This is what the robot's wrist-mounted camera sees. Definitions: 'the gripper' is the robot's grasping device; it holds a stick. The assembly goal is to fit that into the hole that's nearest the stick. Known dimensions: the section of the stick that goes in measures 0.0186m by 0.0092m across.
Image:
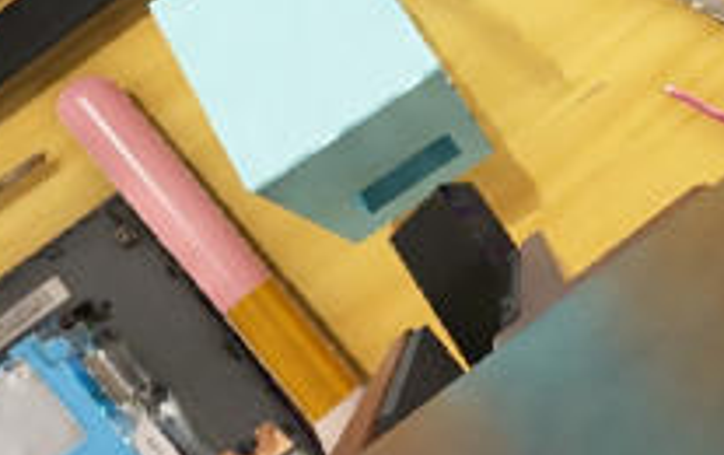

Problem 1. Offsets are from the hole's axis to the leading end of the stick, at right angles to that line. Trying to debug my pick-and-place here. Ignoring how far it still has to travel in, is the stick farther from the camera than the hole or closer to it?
Closer
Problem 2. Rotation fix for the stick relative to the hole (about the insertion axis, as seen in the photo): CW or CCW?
CW
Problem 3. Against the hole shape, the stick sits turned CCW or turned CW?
CCW
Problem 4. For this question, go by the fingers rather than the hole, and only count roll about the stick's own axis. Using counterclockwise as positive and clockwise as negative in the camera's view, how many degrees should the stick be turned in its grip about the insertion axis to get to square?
-24°
